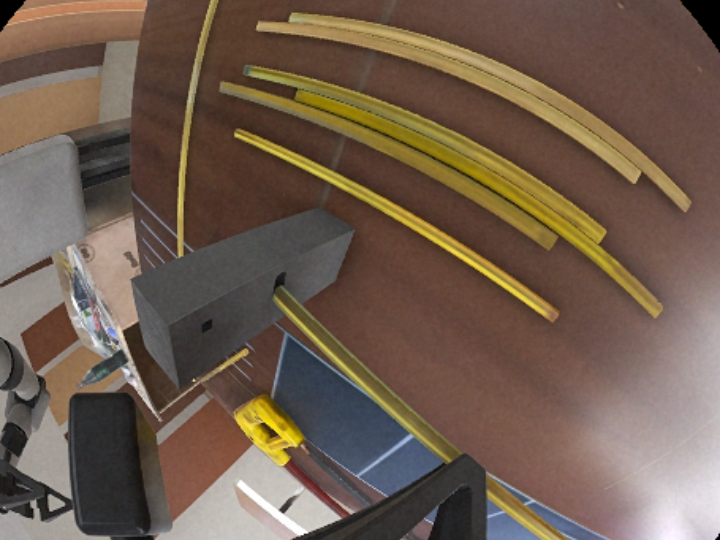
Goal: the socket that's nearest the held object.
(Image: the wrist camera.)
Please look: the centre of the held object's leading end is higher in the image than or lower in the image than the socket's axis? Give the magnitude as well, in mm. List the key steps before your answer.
Leading end at (277, 293), socket at (279, 283)
Gap along the axis ≈ 1.3 mm
Pushed straight in, it lands at (275, 291)
Its miss has a component of 9.2 px down in the image
Scale that way ≈ 2.07 px/mm
Offset = 9.2 / 2.07 = 4.4 mm
So: lower, 4.4 mm
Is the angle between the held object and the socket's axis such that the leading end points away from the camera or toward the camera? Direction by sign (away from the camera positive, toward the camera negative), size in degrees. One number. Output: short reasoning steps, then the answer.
If it were straight, the held object would be seen about 65° from end-on
It's seen about 64° from end-on
Its rear end leans 65 - 64 = 1° toward the camera, so its leading end points away from the camera
So: 1
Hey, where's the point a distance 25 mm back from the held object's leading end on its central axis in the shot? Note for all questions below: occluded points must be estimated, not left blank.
(312, 328)
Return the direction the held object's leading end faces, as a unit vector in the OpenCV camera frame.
[-0.72, -0.64, 0.27]
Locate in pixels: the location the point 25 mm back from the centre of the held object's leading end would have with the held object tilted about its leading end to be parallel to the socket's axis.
(316, 323)
